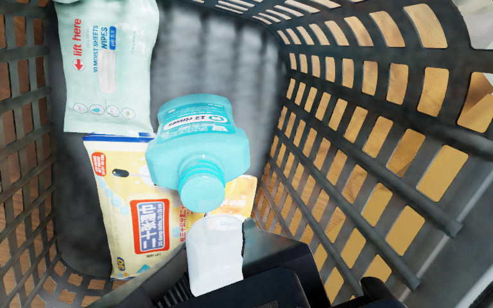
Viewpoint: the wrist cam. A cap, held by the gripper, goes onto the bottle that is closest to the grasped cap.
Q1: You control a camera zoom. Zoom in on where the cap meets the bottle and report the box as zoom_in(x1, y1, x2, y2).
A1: zoom_in(130, 140, 290, 300)
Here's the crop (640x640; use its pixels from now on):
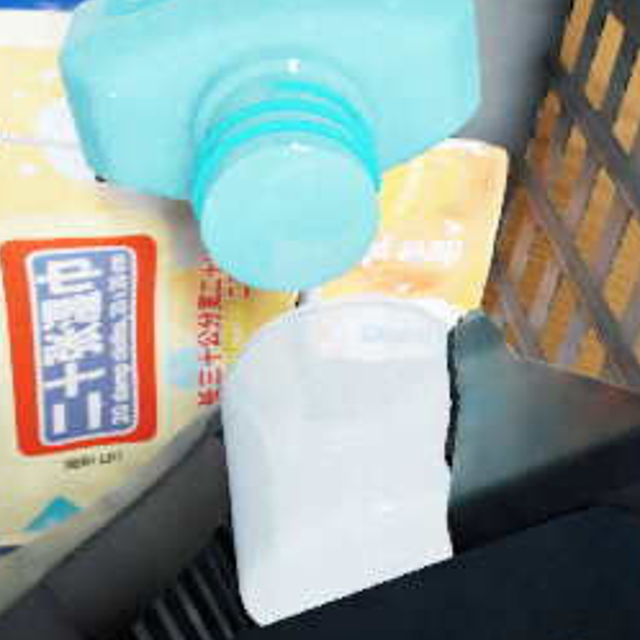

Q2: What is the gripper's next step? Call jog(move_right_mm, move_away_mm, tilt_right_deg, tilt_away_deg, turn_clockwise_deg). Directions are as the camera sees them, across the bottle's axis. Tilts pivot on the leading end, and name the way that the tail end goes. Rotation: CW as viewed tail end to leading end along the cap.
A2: jog(-4.9, -15.0, -2, -13, 0)
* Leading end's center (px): [341, 361]
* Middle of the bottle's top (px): [292, 225]
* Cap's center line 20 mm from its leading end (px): [364, 490]
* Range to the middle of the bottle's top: 16.0 cm
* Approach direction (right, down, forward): [-0.19, -0.44, 0.88]
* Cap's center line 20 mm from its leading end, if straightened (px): [356, 470]
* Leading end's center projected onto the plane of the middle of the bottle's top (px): [333, 300]
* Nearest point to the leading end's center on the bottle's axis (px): [297, 283]
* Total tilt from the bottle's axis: 13 degrees
